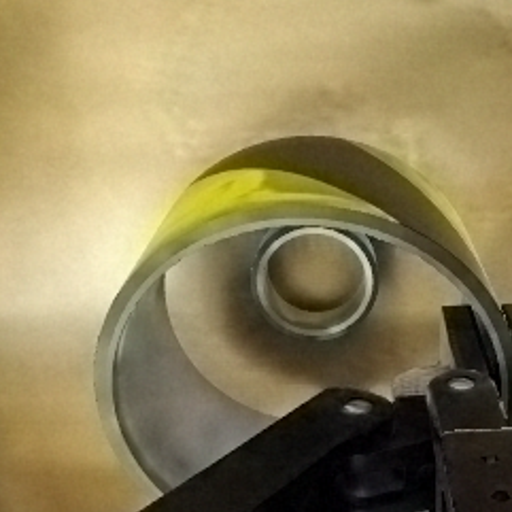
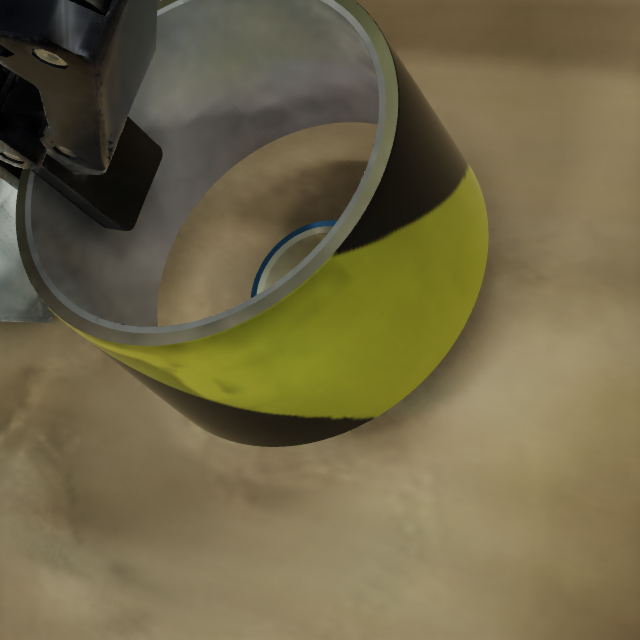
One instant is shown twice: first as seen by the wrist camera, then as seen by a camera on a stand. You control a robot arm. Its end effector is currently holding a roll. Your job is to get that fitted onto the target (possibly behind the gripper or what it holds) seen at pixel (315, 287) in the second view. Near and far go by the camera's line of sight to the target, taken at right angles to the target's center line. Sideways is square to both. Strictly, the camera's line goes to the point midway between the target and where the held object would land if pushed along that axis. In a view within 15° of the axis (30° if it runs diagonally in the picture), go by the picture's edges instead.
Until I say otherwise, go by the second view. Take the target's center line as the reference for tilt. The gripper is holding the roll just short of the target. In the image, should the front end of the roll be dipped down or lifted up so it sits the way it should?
up

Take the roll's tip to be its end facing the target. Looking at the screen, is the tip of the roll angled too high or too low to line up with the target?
Too low

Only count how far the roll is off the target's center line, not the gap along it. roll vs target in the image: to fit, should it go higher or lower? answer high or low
low

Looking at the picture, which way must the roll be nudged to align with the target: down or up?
Down
